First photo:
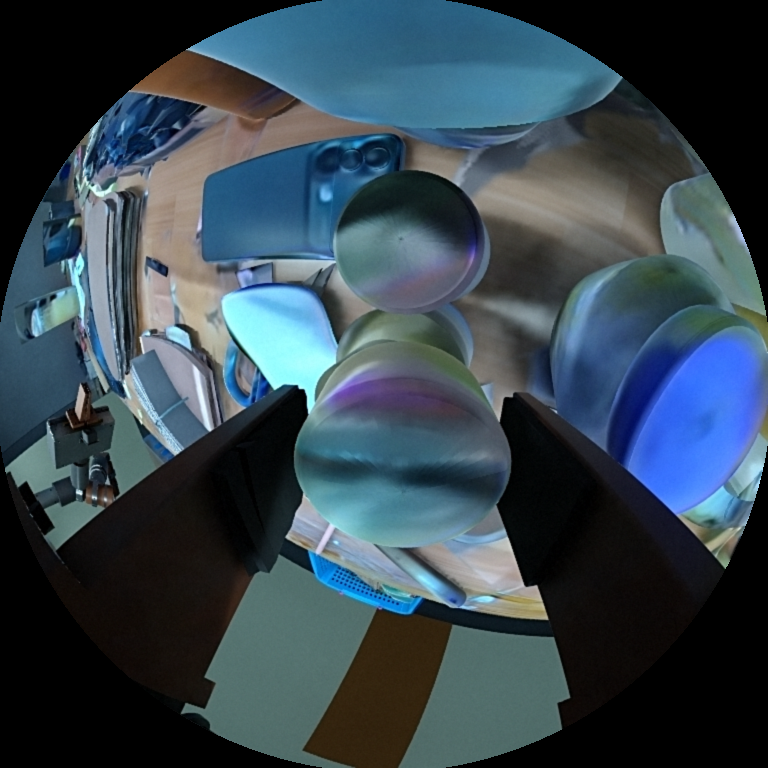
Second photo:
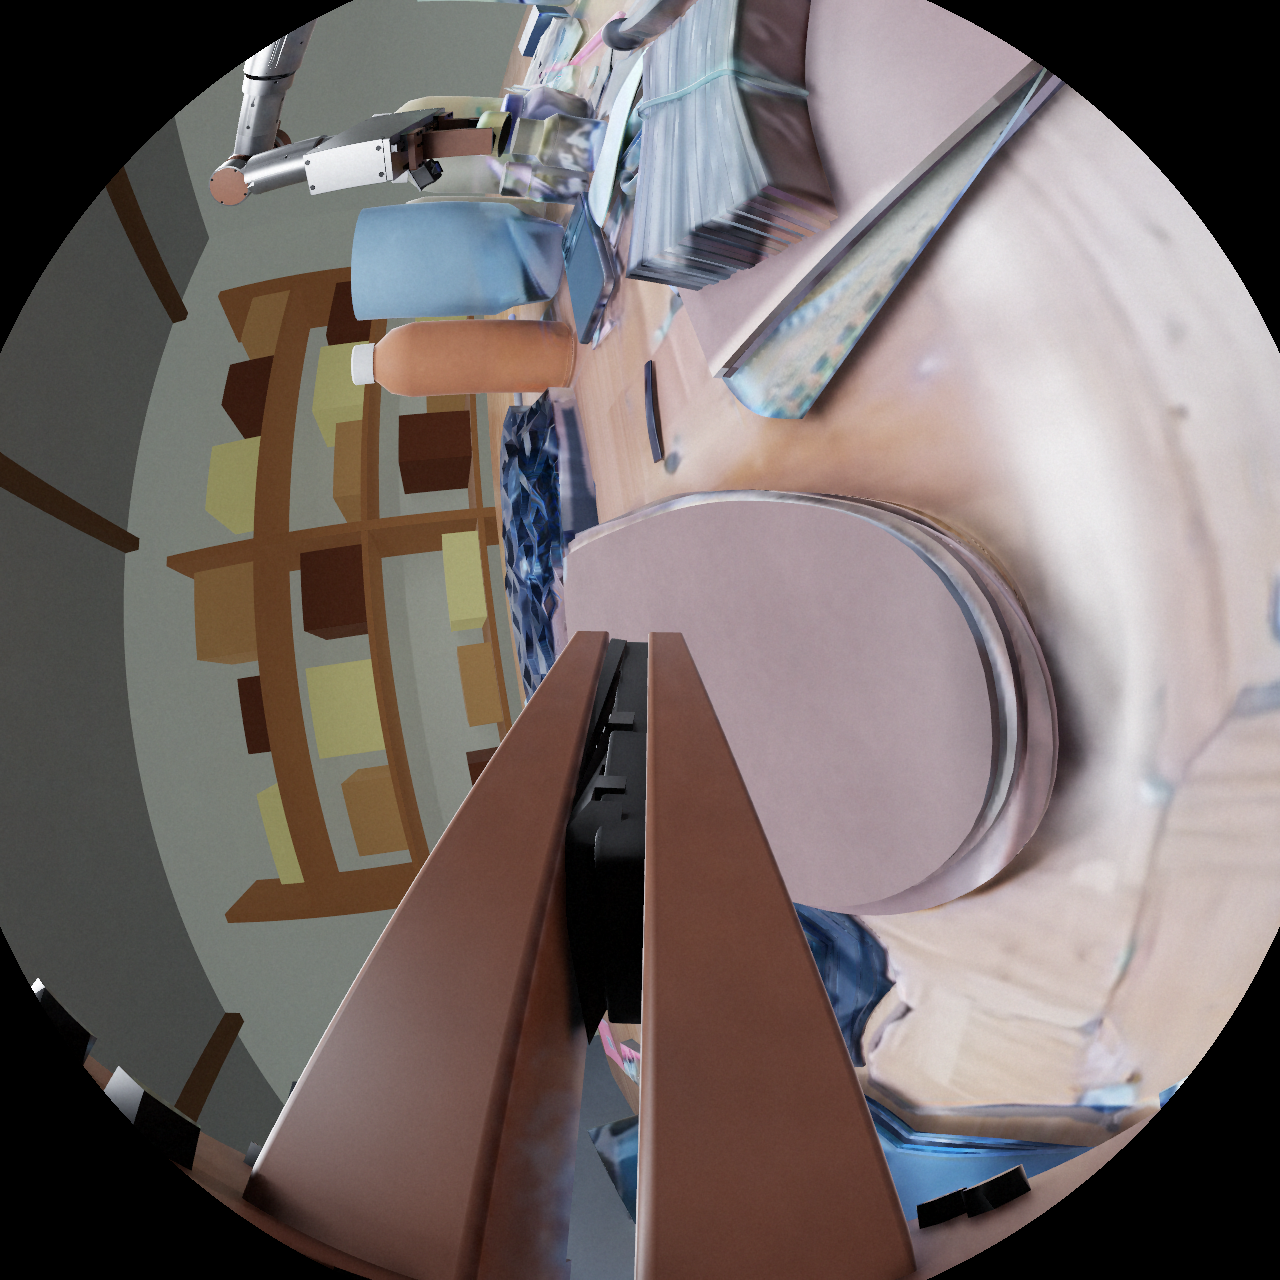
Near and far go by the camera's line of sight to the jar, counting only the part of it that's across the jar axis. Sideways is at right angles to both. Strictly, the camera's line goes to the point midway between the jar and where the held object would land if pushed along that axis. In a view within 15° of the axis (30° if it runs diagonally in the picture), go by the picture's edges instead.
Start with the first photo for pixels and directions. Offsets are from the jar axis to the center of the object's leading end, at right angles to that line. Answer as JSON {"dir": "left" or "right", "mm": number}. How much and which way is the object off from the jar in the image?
{"dir": "right", "mm": 10.8}
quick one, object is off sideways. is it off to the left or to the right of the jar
to the right
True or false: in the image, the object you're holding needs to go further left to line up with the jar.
True
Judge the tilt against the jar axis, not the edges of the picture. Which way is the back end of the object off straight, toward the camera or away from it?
Toward the camera, by 8.9°.
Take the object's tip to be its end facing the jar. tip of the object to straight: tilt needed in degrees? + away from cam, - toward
-8.9°
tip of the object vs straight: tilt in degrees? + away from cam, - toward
+8.9°
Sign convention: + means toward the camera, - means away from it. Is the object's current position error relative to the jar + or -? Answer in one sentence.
The error is +.
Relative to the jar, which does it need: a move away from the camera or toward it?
away
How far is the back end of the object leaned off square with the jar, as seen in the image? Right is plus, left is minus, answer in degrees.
12.8°
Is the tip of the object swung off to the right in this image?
No.
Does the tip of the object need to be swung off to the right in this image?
Yes.
